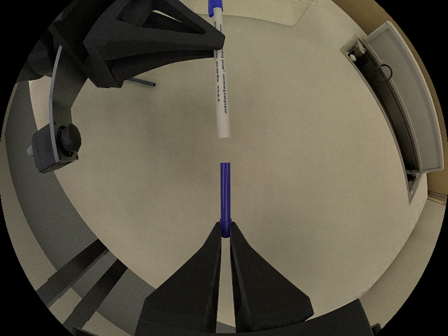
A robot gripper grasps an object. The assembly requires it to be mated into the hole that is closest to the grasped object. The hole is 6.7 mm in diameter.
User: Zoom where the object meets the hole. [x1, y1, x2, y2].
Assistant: [170, 120, 270, 220]
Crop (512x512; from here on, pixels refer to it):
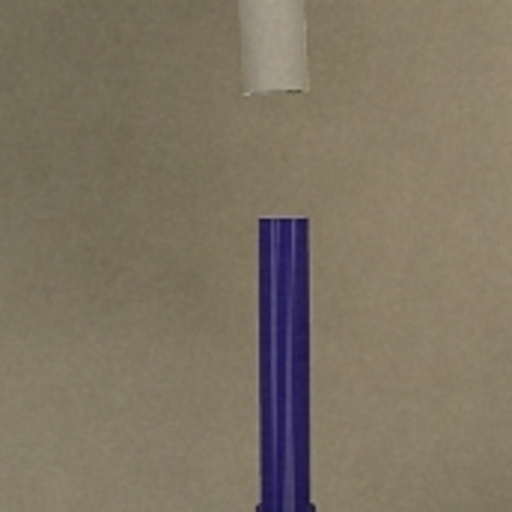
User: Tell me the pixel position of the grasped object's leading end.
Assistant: [283, 217]
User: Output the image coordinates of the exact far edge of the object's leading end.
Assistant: [283, 216]
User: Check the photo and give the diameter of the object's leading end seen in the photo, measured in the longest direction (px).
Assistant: 51
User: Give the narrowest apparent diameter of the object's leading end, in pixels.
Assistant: 3
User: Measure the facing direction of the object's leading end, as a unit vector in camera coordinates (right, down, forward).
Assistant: [-0.01, -1.00, -0.09]
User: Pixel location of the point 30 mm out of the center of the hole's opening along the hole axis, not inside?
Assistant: [287, 330]
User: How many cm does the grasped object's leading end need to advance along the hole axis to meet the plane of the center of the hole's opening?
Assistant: 1.5 cm
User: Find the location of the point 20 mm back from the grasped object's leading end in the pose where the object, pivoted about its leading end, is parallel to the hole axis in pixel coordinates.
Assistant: [291, 382]
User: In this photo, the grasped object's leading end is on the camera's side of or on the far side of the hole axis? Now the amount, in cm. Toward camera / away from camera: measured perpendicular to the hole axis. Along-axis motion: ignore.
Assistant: Unclear from this view: probably between 2.2 cm to the camera's side and 0.3 cm to the camera's side. A closer look or another angle would help.
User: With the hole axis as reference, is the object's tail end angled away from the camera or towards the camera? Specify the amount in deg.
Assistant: 1° towards
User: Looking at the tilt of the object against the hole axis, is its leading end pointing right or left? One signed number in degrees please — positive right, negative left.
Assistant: +2
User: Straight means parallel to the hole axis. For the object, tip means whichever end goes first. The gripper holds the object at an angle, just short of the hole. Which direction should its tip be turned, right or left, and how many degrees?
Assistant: Left, 2 degrees
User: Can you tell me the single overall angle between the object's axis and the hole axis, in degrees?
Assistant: 3
